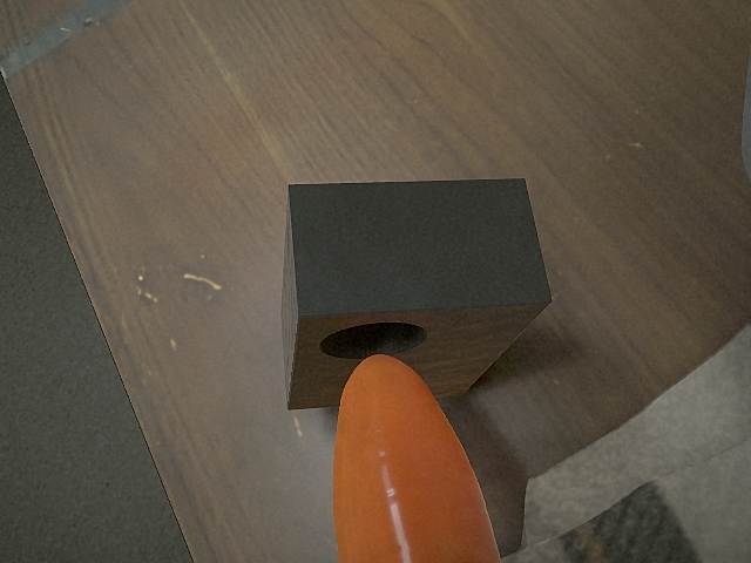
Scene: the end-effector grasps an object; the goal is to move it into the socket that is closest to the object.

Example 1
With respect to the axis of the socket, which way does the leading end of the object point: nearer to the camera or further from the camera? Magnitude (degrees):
0 deg
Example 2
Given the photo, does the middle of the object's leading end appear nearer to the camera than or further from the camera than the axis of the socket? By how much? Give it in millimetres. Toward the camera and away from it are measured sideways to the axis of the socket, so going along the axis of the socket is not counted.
4.8 mm nearer
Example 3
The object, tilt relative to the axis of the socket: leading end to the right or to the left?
Left
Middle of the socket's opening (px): (373, 341)
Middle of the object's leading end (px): (374, 356)
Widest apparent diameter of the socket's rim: 109 px
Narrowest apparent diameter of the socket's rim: 34 px
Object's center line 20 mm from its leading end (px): (390, 427)
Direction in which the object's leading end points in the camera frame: [-0.20, -0.90, 0.39]
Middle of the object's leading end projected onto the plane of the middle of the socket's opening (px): (372, 336)
